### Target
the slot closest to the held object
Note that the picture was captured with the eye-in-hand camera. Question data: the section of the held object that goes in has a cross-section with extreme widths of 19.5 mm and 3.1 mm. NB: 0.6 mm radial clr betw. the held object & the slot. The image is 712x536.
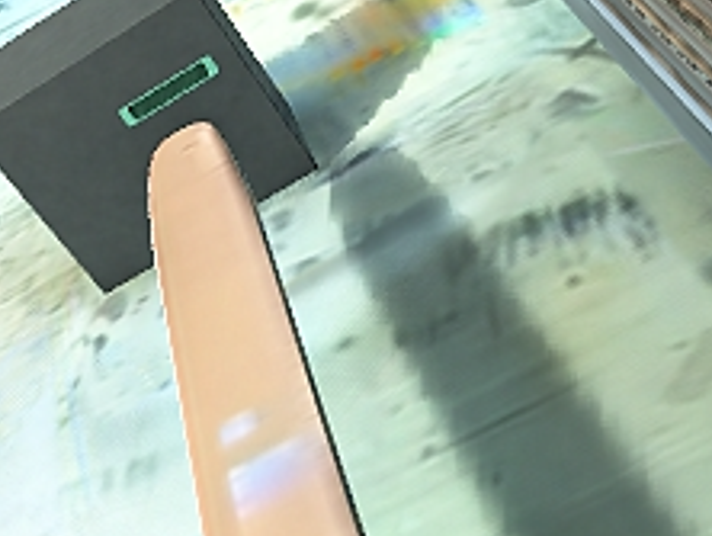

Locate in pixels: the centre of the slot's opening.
(168, 91)
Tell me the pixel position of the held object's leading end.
(182, 136)
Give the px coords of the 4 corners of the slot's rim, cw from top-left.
(126, 108), (202, 61), (211, 74), (136, 121)
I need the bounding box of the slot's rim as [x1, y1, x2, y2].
[126, 61, 211, 121]
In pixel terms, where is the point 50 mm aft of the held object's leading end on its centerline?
(213, 257)
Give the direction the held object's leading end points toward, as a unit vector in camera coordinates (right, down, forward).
[-0.06, -0.43, 0.90]
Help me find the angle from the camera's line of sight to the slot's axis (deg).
29°
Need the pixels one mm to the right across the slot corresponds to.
4.4
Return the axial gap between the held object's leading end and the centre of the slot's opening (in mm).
17.0 mm
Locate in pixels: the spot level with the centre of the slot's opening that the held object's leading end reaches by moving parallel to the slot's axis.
(171, 100)
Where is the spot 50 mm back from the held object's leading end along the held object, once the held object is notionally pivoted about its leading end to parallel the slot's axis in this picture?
(220, 269)
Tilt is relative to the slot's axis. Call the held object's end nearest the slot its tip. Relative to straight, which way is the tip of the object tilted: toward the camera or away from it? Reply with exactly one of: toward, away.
away
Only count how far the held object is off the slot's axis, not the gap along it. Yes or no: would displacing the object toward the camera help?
Yes
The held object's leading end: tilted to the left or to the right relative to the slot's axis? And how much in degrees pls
right, 1°
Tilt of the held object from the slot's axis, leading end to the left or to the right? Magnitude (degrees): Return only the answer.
right, 1°
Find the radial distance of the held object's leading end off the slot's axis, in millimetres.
2.4 mm
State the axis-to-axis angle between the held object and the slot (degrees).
4°
